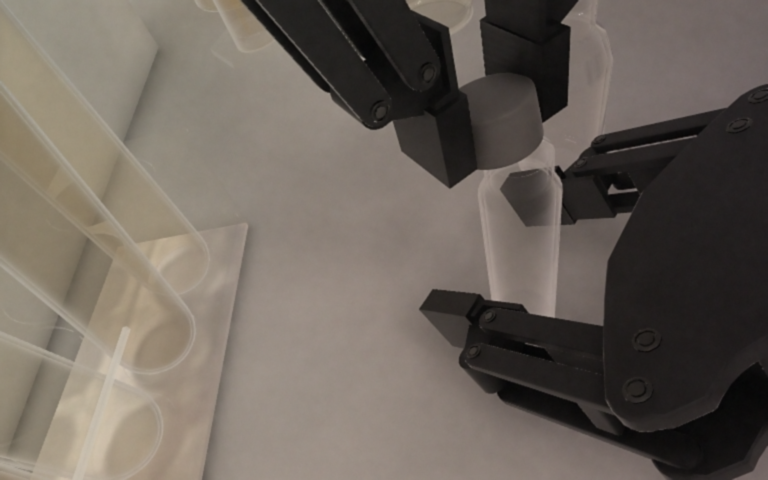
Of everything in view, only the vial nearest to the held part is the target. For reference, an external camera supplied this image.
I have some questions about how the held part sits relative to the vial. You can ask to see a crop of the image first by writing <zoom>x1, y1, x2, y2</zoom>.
<zoom>410, 70, 590, 250</zoom>
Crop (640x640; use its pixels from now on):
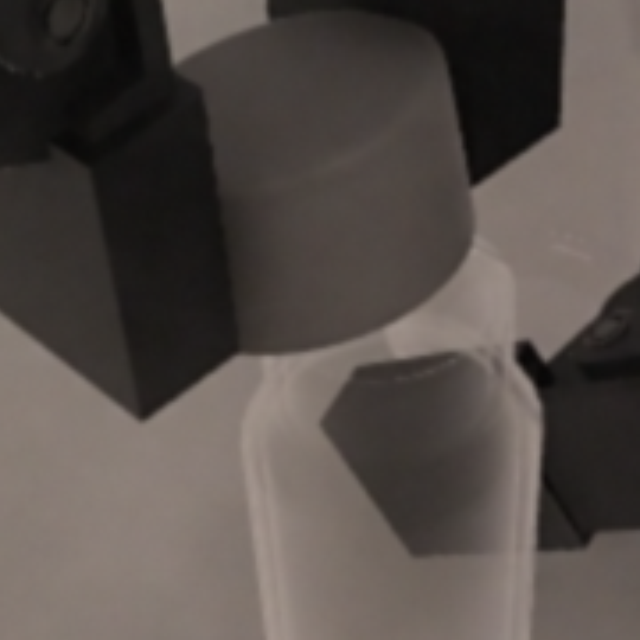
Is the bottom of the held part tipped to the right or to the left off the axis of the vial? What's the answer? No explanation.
right
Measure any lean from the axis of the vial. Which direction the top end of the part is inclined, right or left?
It is inclined to the left.
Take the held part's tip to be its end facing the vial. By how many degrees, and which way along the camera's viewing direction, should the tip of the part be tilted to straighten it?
10° away from the camera
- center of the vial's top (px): (382, 284)
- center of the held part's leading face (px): (314, 261)
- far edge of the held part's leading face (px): (314, 178)
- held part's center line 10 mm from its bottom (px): (280, 124)
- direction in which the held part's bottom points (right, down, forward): [0.35, 0.71, 0.61]
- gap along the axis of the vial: 3.0 mm
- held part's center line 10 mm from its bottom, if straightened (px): (303, 136)
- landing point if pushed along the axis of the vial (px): (317, 295)
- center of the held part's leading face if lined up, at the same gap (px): (381, 250)
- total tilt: 12 deg
